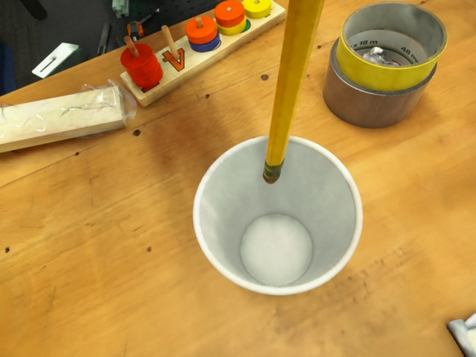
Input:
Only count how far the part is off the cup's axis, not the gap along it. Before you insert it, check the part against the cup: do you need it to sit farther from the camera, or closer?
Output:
Closer
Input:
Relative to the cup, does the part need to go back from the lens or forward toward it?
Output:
Forward toward the lens, 8.0 mm.
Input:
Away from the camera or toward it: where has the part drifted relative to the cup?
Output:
Away from it
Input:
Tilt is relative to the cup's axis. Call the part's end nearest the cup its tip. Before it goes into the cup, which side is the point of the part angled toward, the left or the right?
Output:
It's angled toward the left.
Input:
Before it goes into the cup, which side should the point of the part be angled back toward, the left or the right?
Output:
It should be angled back toward the right.
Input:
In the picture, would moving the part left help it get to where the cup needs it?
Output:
No
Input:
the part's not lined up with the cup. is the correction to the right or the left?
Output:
to the right
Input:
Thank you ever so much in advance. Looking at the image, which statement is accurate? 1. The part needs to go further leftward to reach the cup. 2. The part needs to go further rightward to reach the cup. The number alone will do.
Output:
2
